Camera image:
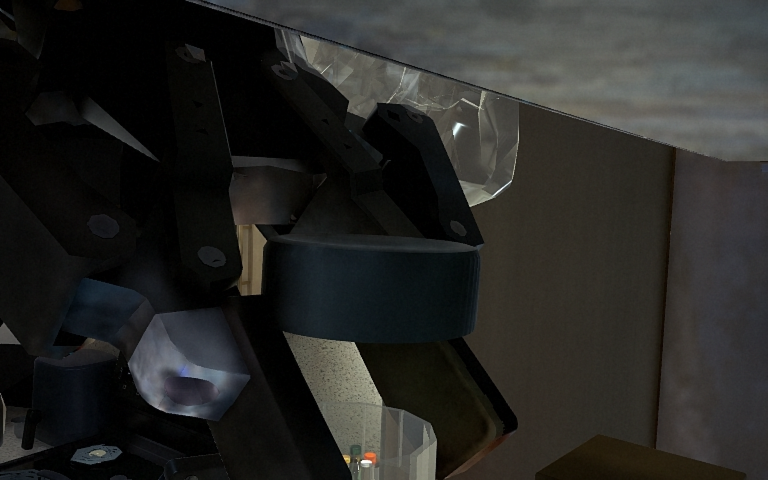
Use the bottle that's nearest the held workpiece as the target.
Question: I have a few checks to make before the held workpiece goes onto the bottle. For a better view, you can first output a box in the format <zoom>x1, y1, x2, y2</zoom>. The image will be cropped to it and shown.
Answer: <zoom>150, 50, 580, 480</zoom>
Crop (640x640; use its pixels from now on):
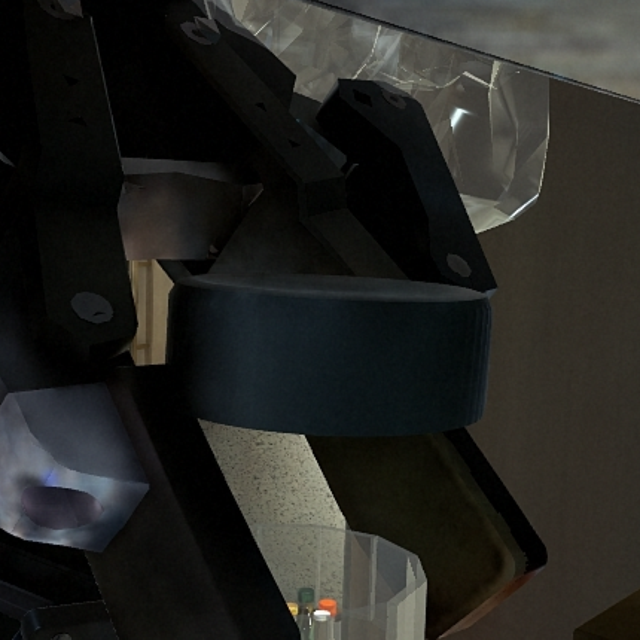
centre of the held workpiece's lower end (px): (324, 402)
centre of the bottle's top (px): (289, 565)
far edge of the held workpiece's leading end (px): (323, 376)
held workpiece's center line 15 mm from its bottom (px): (330, 286)
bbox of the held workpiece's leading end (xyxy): [163, 375, 484, 439]
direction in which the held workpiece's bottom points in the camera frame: [-0.05, 1.00, 0.07]
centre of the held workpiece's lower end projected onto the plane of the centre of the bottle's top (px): (318, 564)
